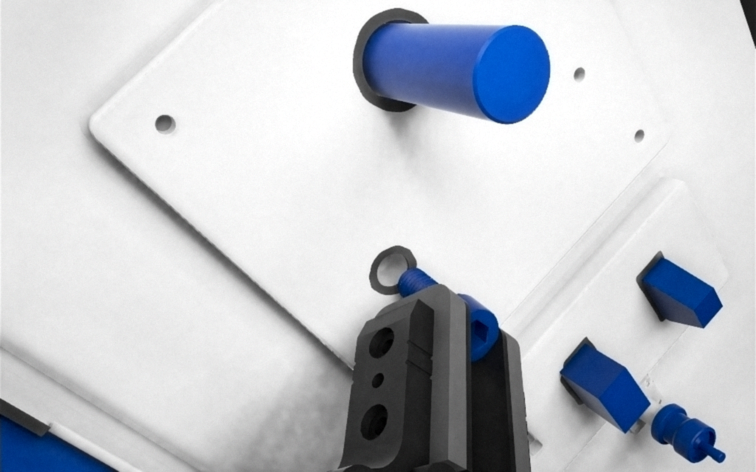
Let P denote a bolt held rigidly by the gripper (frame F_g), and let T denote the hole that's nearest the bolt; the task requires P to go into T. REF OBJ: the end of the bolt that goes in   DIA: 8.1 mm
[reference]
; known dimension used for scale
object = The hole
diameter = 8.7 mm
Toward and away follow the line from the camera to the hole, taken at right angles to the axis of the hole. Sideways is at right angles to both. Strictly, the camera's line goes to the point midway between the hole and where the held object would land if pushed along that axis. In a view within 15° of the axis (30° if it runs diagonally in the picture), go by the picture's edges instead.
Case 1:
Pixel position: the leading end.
(411, 283)
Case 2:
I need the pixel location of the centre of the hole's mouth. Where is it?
(393, 270)
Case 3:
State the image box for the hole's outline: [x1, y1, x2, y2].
[377, 253, 409, 287]
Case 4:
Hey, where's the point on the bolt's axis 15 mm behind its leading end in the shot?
(442, 309)
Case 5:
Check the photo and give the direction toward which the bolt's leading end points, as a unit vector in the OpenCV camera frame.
[-0.41, -0.33, 0.85]
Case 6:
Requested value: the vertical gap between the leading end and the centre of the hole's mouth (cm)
0.11
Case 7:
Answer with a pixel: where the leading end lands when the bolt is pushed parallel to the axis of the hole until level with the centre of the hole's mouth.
(409, 281)
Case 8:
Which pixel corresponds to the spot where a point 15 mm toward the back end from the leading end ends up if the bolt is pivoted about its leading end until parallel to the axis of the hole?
(444, 306)
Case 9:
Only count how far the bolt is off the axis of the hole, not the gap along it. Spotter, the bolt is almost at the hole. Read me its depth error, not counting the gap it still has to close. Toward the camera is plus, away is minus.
-5.9 mm
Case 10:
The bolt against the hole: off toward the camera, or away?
away
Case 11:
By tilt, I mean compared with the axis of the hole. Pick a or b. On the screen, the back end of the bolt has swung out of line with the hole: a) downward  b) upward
a
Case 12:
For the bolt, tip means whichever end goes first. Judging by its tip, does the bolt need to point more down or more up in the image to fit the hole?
down
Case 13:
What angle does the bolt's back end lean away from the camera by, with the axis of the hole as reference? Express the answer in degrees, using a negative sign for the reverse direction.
0
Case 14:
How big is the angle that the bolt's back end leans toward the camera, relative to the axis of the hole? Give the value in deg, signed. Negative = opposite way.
0
